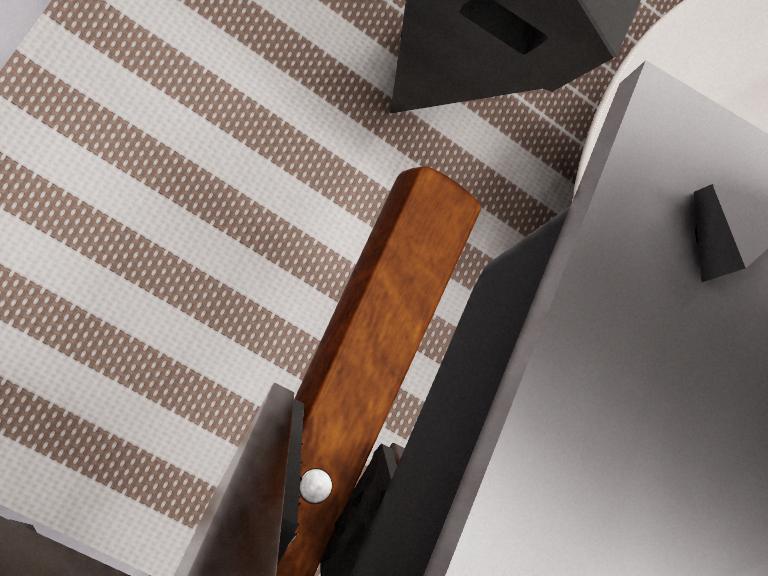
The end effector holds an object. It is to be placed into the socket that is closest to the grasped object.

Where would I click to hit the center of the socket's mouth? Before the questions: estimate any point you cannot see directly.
(502, 24)
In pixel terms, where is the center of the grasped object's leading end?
(441, 183)
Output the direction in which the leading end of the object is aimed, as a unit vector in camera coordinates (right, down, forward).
[0.41, -0.88, 0.25]
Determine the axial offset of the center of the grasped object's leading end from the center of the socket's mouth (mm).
34.7 mm
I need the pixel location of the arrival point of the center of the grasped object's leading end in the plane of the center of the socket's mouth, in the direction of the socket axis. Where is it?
(511, 33)
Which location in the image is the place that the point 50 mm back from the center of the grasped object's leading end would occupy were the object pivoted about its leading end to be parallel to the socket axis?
(330, 423)
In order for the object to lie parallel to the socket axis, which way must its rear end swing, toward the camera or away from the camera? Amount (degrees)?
Away, 4°
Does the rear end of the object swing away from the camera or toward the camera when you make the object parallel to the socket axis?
Away
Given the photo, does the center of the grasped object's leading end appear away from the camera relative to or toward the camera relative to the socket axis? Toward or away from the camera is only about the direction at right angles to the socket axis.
Away
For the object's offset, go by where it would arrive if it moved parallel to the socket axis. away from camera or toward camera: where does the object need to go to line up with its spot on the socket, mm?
toward camera, 1.6 mm
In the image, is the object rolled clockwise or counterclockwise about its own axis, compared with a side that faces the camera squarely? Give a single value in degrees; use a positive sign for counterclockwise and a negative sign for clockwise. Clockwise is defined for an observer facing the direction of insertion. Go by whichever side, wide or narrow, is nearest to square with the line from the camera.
-19
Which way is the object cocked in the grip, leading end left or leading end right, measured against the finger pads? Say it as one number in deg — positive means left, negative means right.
1
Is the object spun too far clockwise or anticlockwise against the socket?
clockwise
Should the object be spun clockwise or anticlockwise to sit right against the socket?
anticlockwise
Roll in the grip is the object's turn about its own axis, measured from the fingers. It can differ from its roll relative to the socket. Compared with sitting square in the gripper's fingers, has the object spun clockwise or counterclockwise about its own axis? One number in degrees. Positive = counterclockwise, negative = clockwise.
-11
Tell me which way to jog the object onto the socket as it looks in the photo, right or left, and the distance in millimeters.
Left, 2.4 millimeters
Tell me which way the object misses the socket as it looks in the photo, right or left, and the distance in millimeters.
Right, 2.4 millimeters
